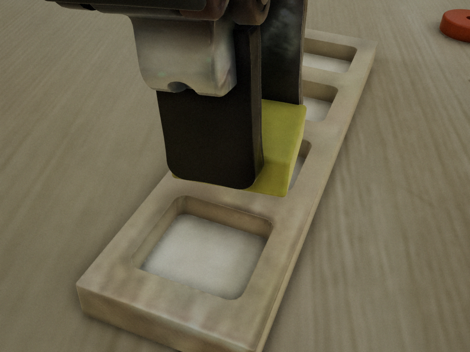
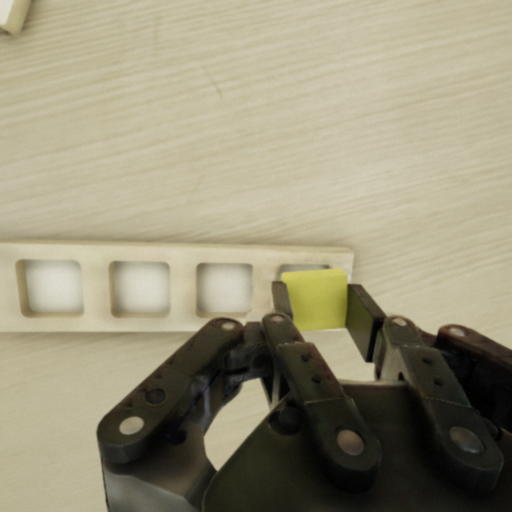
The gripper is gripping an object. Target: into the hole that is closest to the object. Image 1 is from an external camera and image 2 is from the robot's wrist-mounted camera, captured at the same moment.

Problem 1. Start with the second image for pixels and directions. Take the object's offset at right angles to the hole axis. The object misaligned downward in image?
No

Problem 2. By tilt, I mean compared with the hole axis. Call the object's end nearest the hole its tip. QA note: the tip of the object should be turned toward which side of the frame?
Left

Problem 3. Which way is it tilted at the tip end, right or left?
right

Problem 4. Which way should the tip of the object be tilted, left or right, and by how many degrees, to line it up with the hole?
Left, 4 degrees

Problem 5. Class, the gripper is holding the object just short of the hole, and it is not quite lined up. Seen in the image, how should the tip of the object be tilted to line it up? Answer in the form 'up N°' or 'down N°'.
down 2°

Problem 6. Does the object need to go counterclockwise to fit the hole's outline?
No

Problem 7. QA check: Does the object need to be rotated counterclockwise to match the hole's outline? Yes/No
No

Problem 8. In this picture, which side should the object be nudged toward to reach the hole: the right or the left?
It should be nudged toward the right.

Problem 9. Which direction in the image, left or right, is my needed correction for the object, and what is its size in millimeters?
Right, 4 mm
